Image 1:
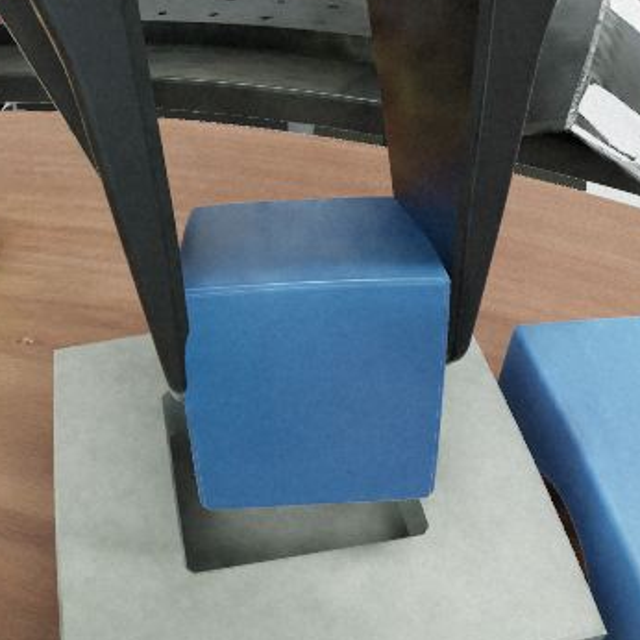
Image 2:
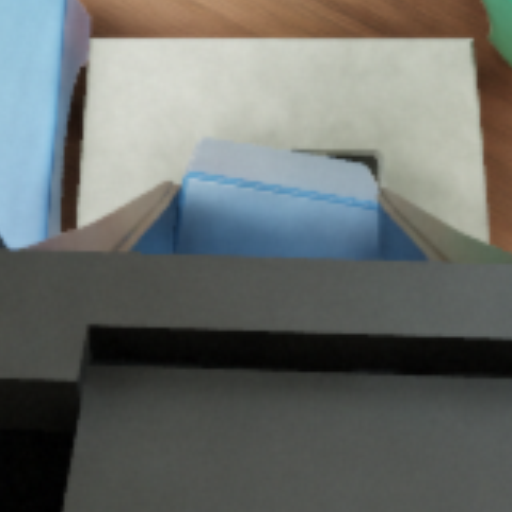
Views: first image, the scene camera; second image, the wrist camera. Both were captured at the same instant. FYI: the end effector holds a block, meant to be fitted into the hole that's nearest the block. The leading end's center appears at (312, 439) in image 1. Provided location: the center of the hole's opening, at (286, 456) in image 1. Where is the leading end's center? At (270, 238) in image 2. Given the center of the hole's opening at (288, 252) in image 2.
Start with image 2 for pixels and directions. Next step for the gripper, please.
Tilt the block's tail end 15° up in the image, pivoting on its leading end. Turn it 9° counterclockwise, as seen from its tail end. Move the block 3 mm right and 2 mm down in the image. Then guide it straight in.
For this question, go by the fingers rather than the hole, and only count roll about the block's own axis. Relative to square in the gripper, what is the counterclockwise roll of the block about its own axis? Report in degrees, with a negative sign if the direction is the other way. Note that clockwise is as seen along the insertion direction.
-8
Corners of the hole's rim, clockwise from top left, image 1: (160, 391), (369, 361), (431, 533), (185, 574)
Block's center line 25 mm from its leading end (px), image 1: (305, 267)
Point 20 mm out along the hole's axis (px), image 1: (286, 355)
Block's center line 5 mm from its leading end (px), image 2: (270, 247)
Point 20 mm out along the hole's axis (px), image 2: (291, 252)
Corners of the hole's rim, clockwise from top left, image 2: (192, 148), (384, 149), (393, 365), (186, 363)
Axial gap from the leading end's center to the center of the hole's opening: 5 mm
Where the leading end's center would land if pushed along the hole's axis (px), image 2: (270, 239)
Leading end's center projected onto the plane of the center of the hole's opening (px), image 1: (311, 464)
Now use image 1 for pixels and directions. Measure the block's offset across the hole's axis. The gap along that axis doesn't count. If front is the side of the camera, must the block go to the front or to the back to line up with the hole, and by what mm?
To the back, 1 mm.
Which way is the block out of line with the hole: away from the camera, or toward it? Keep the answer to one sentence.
It is out of line toward the camera.
